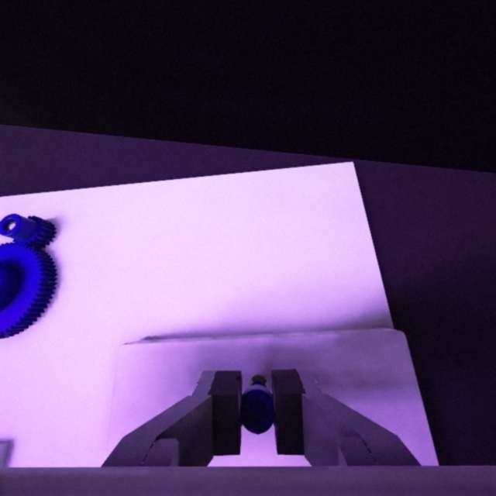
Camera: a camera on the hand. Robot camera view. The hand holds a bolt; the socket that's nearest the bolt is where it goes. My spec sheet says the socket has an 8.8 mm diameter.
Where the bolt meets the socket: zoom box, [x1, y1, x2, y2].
[210, 350, 310, 450]
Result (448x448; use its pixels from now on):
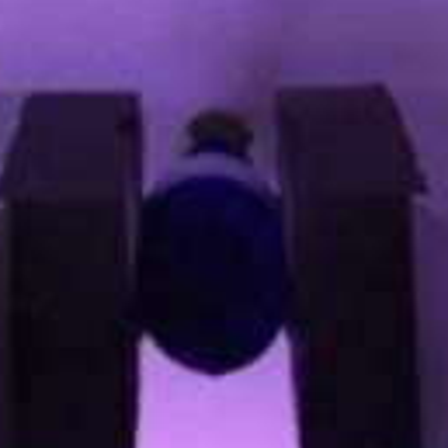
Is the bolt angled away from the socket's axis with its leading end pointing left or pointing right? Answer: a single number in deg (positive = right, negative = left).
-0.2
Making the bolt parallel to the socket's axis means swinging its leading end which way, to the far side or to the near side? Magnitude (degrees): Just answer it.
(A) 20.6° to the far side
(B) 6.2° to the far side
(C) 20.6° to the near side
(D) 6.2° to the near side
D
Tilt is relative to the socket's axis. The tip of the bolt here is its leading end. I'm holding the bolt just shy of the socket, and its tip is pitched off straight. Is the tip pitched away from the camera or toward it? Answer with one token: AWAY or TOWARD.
AWAY
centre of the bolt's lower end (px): (217, 180)
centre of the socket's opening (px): (217, 155)
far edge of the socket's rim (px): (213, 203)
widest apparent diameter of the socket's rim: 93 px
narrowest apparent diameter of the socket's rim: 80 px
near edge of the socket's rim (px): (222, 110)
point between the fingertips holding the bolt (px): (209, 163)
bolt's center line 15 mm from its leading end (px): (214, 222)
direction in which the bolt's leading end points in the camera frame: [0.07, 0.39, 0.92]
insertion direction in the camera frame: [0.08, 0.29, 0.95]
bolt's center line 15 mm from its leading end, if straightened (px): (212, 244)
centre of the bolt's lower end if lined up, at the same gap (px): (215, 177)
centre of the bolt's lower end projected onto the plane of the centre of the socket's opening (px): (219, 158)
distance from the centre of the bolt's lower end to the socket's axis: 0.3 mm
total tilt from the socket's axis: 6.2°
